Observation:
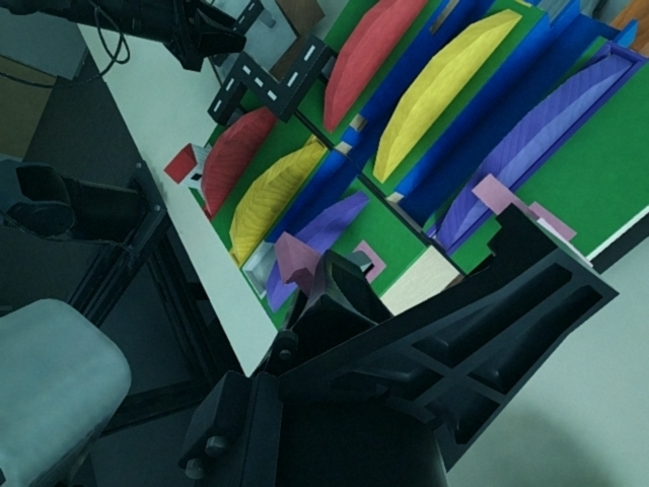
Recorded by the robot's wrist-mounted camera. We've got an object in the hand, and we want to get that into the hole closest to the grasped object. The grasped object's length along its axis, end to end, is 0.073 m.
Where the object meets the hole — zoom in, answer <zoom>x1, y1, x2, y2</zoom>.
<zoom>320, 210, 430, 320</zoom>
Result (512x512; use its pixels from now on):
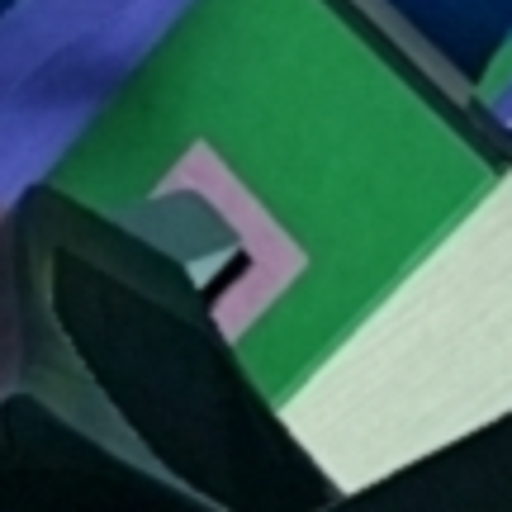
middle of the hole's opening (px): (197, 259)
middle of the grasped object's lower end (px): (205, 236)
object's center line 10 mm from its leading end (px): (171, 248)
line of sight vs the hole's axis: 29°
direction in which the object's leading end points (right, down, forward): [0.51, -0.11, 0.86]
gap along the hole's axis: 13.9 mm
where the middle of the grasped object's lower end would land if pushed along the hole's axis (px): (254, 241)
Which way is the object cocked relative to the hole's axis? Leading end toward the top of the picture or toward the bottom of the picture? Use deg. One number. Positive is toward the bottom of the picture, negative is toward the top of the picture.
-11
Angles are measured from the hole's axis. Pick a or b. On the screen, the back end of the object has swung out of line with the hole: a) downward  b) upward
a
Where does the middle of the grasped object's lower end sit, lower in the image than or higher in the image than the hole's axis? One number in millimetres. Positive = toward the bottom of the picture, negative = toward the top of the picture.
-3.2
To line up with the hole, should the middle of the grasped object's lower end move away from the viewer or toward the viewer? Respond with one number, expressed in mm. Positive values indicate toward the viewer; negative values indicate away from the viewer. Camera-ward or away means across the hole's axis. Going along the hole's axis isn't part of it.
-8.6
